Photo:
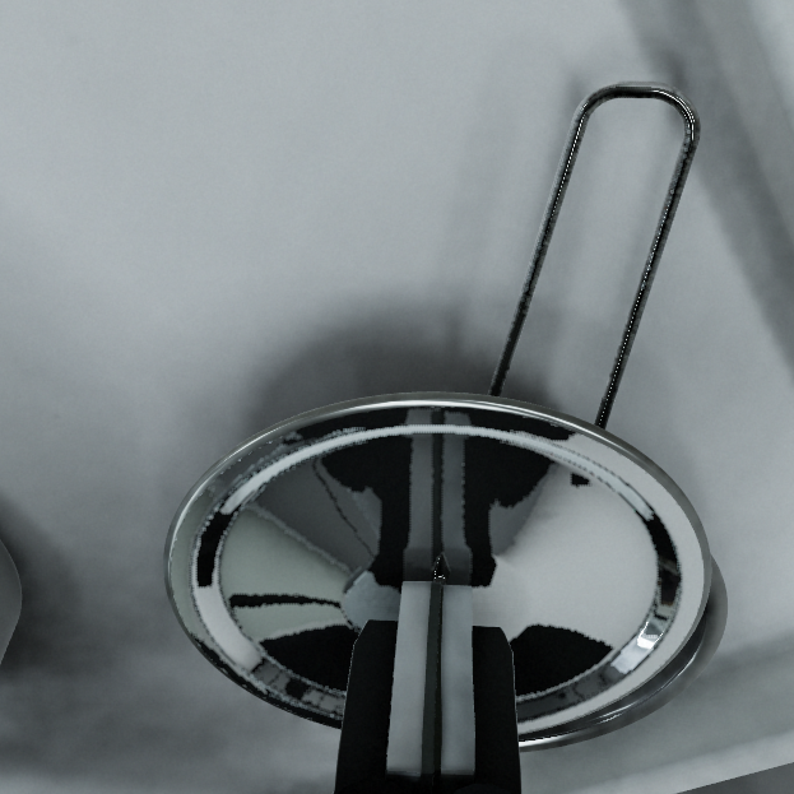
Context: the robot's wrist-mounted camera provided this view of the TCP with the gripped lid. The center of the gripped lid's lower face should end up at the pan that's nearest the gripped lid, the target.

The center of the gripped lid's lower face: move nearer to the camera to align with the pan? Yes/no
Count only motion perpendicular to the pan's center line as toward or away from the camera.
No
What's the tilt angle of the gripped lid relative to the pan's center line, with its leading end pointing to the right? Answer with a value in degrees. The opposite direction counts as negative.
1
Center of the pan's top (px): (492, 638)
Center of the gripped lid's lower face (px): (437, 589)
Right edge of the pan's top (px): (726, 632)
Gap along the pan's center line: 7.3 mm
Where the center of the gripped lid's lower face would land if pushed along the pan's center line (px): (437, 558)
